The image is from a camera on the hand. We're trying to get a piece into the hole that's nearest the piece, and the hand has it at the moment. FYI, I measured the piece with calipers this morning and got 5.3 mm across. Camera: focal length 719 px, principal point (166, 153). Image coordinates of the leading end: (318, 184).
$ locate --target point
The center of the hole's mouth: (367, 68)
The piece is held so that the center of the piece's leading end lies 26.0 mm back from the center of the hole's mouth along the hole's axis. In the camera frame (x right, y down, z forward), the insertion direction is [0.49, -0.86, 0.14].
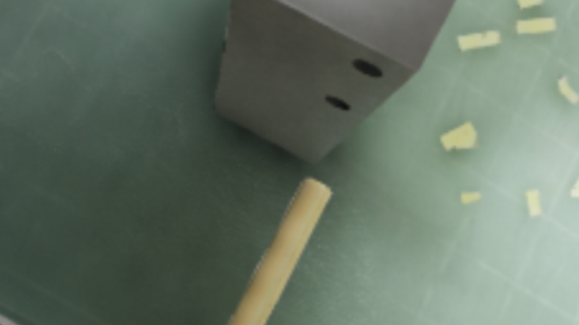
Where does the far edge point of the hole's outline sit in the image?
(364, 73)

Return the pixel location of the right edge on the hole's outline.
(382, 75)

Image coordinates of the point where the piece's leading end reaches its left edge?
(303, 177)

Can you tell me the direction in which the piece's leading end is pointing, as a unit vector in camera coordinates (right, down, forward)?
[0.48, -0.86, 0.17]

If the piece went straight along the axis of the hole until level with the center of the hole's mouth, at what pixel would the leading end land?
(385, 57)

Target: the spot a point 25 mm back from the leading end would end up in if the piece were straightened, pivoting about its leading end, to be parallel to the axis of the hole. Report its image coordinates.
(249, 313)

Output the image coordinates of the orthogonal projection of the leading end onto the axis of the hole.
(303, 187)

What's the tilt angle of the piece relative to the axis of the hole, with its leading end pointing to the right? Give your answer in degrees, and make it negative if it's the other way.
-0.8

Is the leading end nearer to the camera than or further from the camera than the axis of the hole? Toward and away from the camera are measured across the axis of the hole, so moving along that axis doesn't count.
nearer

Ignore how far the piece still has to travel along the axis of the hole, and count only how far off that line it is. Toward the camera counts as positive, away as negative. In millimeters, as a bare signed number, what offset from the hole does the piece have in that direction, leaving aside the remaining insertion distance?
8
